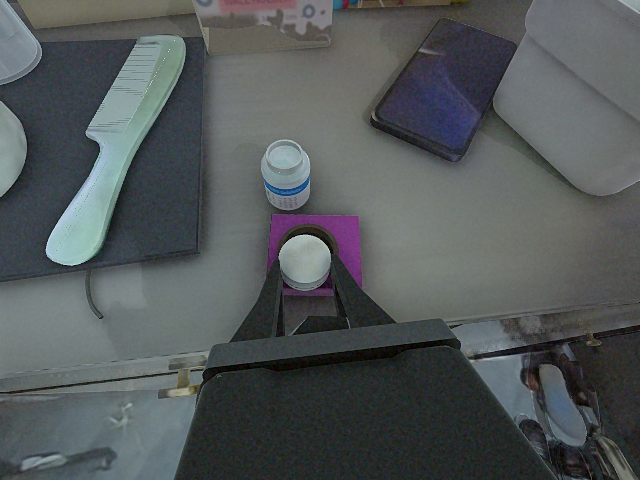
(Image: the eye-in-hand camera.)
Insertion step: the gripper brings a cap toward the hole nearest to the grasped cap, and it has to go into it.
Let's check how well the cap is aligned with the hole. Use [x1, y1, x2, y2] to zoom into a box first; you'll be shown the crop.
[220, 210, 360, 350]
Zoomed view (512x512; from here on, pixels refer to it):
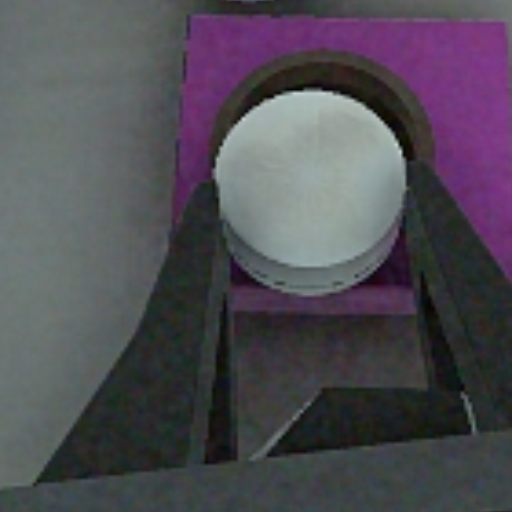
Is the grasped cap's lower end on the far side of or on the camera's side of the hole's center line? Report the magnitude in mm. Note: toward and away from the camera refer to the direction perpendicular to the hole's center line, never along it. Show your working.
Lower end at [310, 204], hole at [322, 148]
Gap along the axis ≈ 5.2 mm
Pushed straight in, it lands at [310, 216]
Its miss has a component of 67.6 px towards the camera
Scale that way ≈ 6.03 px/mm
Offset = 67.6 / 6.03 = 11.2 mm
=> camera's side, 11.2 mm
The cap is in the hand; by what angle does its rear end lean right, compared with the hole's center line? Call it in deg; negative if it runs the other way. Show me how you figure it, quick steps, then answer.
Lower end at [310, 204]
10 mm back along its center line: [311, 180]
If it were straight, that would be at [309, 180]
The difference has a component of 1.8 px right
At about 7.13 px/mm, that's 1.8 / 7.13 = 0.3 mm
Its rear end leans asin(0.3 / 10) = 2° that way, so its lower end points left
=> 2
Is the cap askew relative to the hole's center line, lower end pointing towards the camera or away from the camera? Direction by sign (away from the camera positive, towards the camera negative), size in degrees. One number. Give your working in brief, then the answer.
If it were straight, the cap would be seen about 20° from end-on
It's seen about 20° from end-on
Its rear end leans 20 - 20 = 0°
=> 0
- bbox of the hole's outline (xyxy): [224, 62, 419, 241]
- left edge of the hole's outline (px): [224, 150]
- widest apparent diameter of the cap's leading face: 185 px
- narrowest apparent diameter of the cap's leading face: 174 px
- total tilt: 1 degree
